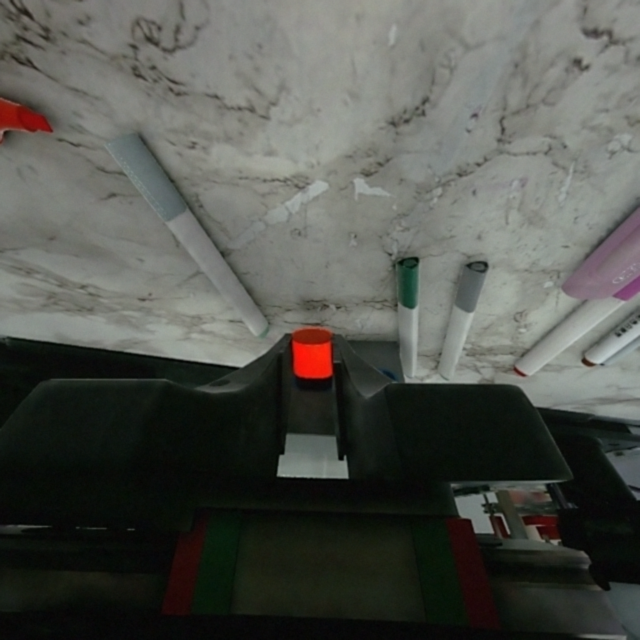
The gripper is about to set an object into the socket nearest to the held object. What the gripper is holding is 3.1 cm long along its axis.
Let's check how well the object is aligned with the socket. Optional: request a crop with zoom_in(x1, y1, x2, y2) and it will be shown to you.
zoom_in(250, 320, 350, 420)
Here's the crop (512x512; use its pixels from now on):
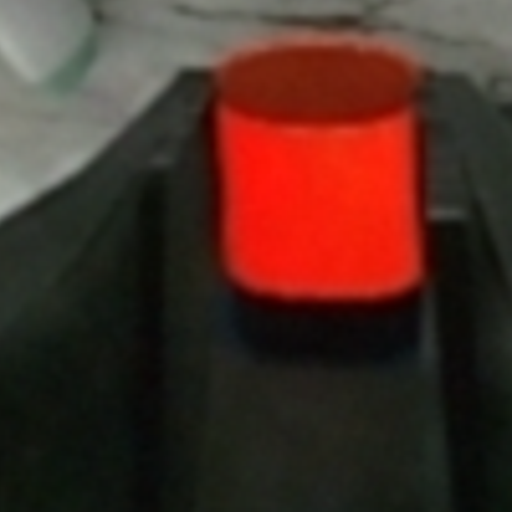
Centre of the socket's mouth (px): [331, 301]
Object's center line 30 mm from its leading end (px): [317, 85]
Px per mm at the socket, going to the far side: 6.6
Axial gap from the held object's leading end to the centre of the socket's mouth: 8.7 mm
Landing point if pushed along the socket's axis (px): [331, 278]
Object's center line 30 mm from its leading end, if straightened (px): [316, 108]

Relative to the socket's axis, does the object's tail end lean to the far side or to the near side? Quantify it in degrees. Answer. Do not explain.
Far side, 7°

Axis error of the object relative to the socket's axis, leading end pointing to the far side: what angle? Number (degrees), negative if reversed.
-7

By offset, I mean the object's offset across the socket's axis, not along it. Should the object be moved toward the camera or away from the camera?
toward the camera

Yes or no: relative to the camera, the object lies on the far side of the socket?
Yes

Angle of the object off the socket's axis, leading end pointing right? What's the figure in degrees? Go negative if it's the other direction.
-1
